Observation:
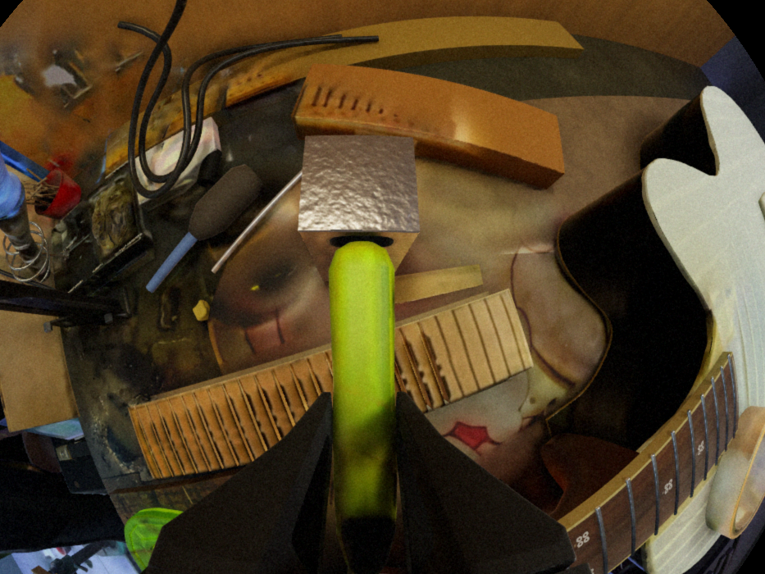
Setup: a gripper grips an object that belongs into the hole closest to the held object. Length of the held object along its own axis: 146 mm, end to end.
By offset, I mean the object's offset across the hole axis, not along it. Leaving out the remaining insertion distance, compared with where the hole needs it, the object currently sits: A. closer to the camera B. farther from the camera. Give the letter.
A
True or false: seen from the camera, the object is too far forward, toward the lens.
True
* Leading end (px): [361, 244]
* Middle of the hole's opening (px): [361, 242]
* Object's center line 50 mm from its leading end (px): [363, 381]
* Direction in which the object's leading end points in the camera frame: [-0.02, -0.99, 0.13]
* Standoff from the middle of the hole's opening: 2 mm
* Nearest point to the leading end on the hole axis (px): [361, 247]
